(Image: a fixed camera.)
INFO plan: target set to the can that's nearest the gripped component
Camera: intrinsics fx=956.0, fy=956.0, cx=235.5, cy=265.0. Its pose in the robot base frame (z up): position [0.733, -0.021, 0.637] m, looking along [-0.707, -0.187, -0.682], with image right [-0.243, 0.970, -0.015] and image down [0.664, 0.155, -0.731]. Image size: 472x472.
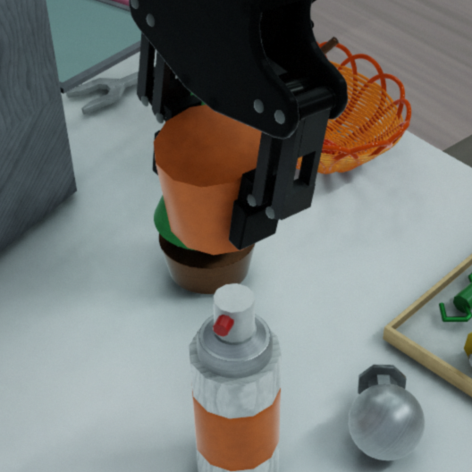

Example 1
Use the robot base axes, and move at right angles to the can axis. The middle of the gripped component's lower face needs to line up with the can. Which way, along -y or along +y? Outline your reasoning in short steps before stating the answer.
Move right ≈ 4.2 mm, along [-0.27, 0.96, 0.00]
Move farther from the camera ≈ 1.8 mm, along [-0.96, -0.27, 0.00]
y: 4.2 × 0.96 + 1.8 × -0.27 = 3.5 mm
=> +y

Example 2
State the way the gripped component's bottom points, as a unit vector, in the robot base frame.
[-0.19, 0.03, -0.98]

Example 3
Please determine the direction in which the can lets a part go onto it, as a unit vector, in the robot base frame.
[0.00, 0.00, -1.00]

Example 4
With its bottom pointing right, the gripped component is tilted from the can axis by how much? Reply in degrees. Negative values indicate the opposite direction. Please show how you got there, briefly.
Bottom at [221, 212]
30 mm back along its center line: [213, 161]
If it were straight, that would be at [219, 152]
The difference has a component of 6.3 px left
At about 2.63 px/mm, that's 6.3 / 2.63 = 2.4 mm
Its top leans asin(2.4 / 30) = 5° that way, so its bottom points right
=> 5

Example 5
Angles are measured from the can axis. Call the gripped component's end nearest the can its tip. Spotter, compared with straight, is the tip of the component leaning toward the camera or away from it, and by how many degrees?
Away from the camera, 10°

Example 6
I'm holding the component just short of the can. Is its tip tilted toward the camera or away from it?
Away from the camera.

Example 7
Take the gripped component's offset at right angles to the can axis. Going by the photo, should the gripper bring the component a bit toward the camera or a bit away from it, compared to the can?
A bit away from the camera, 1.8 mm.

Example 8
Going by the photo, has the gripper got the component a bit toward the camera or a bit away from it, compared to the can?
A bit toward the camera, 1.8 mm.

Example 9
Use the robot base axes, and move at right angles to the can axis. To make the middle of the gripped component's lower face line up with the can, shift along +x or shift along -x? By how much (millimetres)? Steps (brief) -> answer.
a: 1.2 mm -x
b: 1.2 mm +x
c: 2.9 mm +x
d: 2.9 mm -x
Move right ≈ 4.2 mm, along [-0.27, 0.96, 0.00]
Move farther from the camera ≈ 1.8 mm, along [-0.96, -0.27, 0.00]
x: 4.2 × -0.27 + 1.8 × -0.96 = -2.9 mm
=> d

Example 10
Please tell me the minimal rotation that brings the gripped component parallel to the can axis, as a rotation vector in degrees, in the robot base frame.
[-2, -11, 0]
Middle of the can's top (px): [233, 297]
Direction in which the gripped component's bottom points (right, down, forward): [0.09, 0.60, 0.80]
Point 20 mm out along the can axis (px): [233, 264]
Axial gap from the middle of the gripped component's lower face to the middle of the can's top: 50.2 mm
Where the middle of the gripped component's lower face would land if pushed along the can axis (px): [224, 300]
